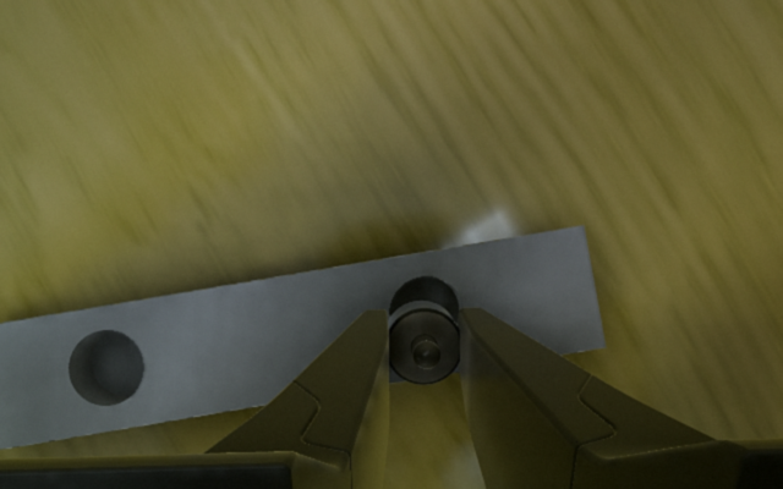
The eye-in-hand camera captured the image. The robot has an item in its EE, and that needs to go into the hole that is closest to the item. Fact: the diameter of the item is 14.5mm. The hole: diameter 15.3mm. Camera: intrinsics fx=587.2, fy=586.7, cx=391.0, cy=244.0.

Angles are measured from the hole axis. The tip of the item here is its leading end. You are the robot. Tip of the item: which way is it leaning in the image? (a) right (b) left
b
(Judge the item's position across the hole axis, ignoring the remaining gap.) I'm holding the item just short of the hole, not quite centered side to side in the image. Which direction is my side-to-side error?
Leftward.
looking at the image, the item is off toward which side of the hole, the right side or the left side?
the left side
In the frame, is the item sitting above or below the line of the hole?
Below
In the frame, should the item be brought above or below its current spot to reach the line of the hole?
Above
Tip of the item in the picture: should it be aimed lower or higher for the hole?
lower
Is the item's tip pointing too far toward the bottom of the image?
No
